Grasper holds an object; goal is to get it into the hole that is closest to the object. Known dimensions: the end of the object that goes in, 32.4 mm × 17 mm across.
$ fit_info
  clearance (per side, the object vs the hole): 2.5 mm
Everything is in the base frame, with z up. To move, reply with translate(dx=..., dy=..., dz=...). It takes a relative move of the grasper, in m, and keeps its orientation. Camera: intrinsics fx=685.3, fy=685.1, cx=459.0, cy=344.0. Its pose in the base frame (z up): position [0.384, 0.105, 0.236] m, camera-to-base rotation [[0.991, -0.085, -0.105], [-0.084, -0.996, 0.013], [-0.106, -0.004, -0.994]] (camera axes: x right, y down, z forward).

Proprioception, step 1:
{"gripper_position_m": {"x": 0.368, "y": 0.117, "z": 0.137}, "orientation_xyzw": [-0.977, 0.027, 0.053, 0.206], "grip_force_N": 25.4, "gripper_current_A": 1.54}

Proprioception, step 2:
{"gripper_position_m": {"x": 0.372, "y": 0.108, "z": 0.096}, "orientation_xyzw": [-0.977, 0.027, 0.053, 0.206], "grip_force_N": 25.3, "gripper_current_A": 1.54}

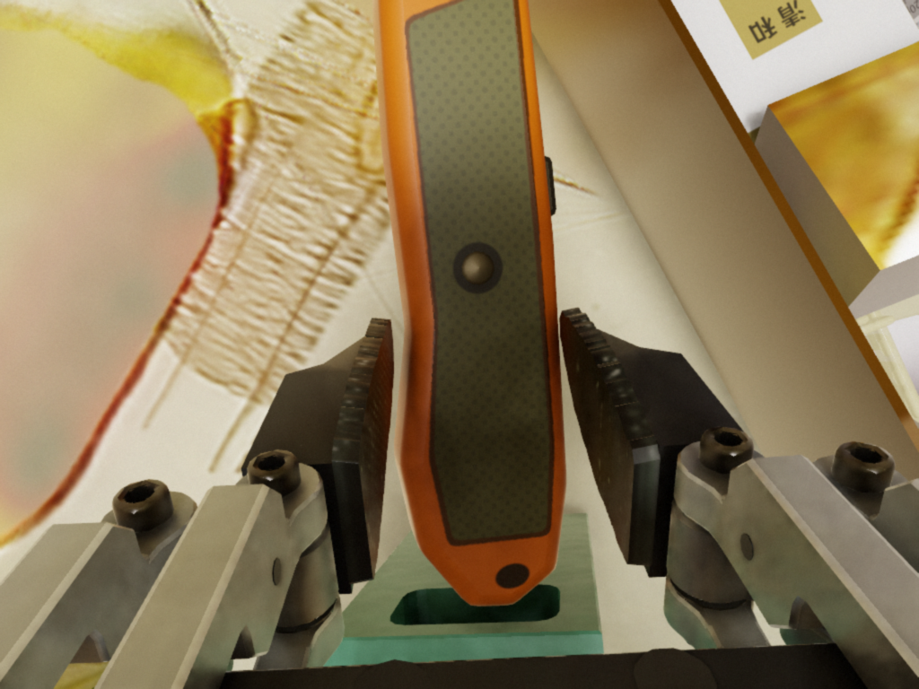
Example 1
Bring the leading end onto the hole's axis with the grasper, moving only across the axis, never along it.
translate(dx=-0.005, dy=0.000, dz=-0.008)

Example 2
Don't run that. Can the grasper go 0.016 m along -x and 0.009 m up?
translate(dx=-0.016, dy=0.000, dz=0.009)
